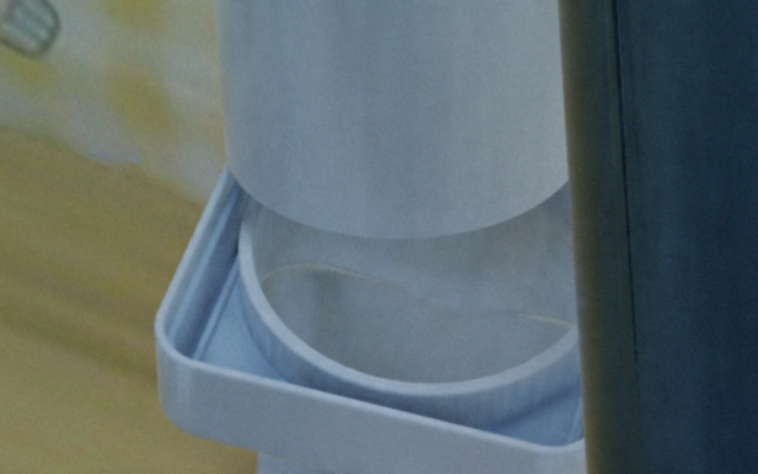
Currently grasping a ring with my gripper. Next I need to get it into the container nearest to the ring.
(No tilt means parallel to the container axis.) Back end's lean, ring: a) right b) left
b
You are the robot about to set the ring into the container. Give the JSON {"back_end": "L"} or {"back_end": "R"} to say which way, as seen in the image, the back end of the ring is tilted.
{"back_end": "L"}
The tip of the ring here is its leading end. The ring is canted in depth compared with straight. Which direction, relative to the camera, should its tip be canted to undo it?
Away from the camera
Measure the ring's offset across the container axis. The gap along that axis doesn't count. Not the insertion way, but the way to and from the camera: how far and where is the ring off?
12.4 mm too far from the camera
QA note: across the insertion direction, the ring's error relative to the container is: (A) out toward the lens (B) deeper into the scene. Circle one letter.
B
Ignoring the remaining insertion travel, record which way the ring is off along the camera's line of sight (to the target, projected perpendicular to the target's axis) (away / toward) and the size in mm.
Away, 12.4 mm
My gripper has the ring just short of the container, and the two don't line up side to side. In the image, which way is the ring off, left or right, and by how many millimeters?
Left, 7.6 mm
